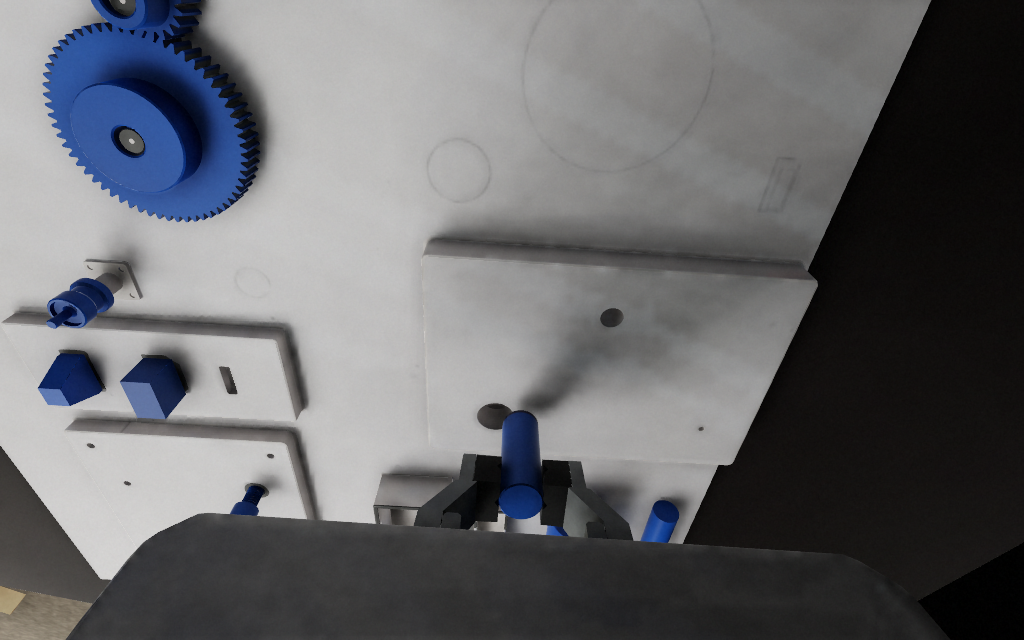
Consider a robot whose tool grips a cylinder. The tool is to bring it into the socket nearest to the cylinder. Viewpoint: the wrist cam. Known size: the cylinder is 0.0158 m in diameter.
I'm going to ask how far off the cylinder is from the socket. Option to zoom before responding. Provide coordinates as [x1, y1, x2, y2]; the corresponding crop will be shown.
[380, 340, 610, 570]
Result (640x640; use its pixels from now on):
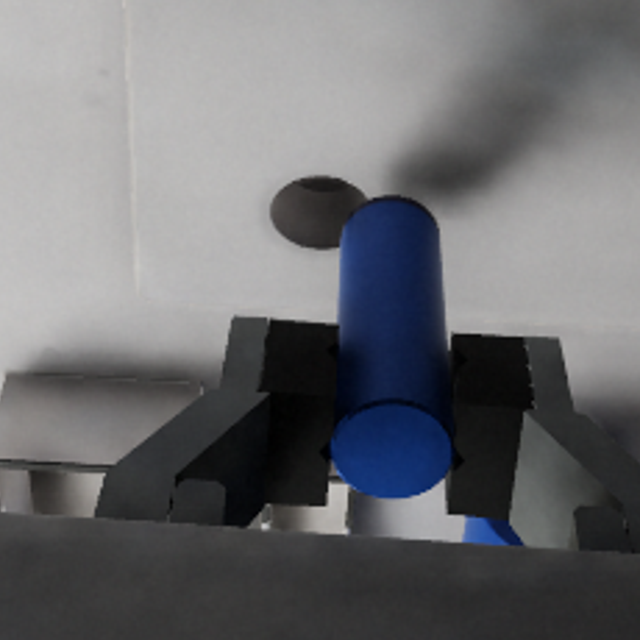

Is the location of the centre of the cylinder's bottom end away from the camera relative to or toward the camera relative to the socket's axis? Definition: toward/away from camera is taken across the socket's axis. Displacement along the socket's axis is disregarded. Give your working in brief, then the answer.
Leading end at [390, 236], socket at [321, 214]
Gap along the axis ≈ 8.4 mm
Pushed straight in, it lands at [390, 198]
Its miss has a component of 17.0 px toward the camera
Scale that way ≈ 4.37 px/mm
Offset = 17.0 / 4.37 = 3.9 mm
Answer: Toward

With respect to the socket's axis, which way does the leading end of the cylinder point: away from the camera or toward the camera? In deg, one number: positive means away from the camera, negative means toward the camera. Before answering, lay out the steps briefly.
Leading end at [390, 236]
30 mm back along its center line: [391, 356]
If it were straight, that would be at [390, 393]
The difference has a component of 32.5 px toward the camera
At about 4.66 px/mm, that's 32.5 / 4.66 = 7.0 mm
Its back end leans asin(7.0 / 30) = 13° that way, so its leading end points away from the camera
Answer: 13
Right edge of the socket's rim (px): [372, 215]
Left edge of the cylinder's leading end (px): [341, 235]
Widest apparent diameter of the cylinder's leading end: 99 px
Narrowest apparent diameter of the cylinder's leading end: 85 px
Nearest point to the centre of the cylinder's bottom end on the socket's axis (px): [319, 251]
